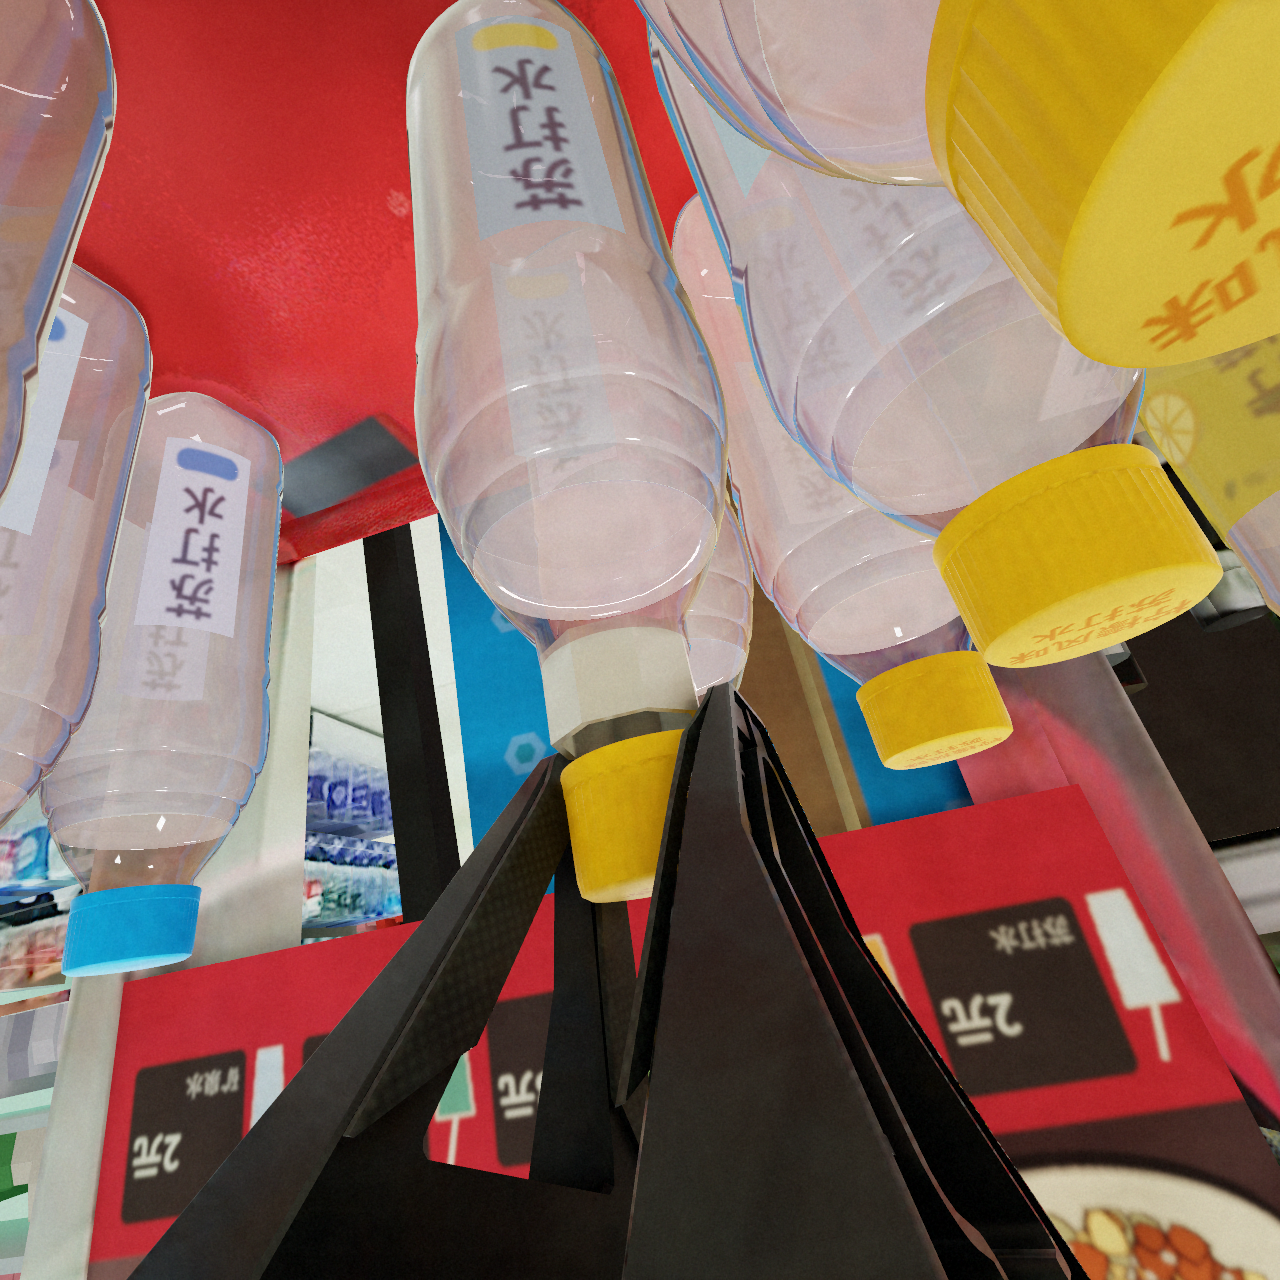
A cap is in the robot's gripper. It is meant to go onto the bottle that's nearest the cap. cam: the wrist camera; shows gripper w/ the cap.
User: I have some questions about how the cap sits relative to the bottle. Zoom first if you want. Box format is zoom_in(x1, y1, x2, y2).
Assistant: zoom_in(460, 630, 770, 940)
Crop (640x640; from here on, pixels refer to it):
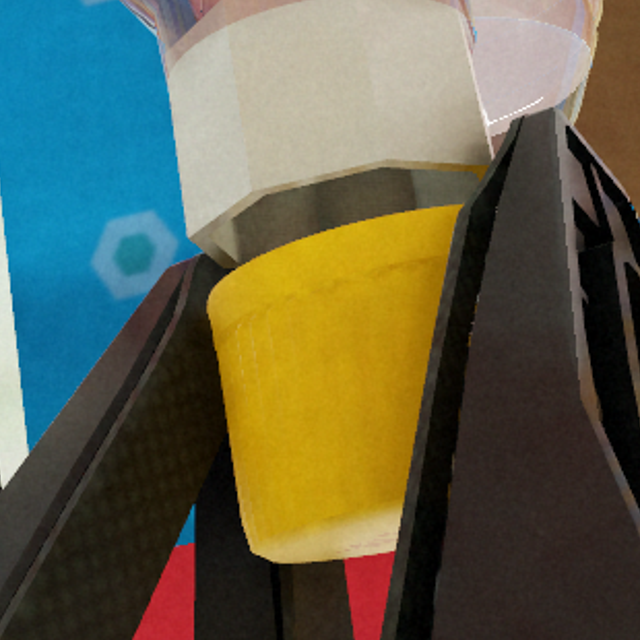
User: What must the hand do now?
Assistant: Move the cap 3 mm to the left and 2 mm nearer to the camera. Then slide it straight on.
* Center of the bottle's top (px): [352, 219]
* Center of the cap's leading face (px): [404, 273]
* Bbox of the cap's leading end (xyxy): [207, 201, 597, 332]
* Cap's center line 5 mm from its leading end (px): [416, 335]
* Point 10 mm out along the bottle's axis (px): [375, 344]
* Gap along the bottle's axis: 4 mm
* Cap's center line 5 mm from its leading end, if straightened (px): [416, 335]
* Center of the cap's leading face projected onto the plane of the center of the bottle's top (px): [393, 220]
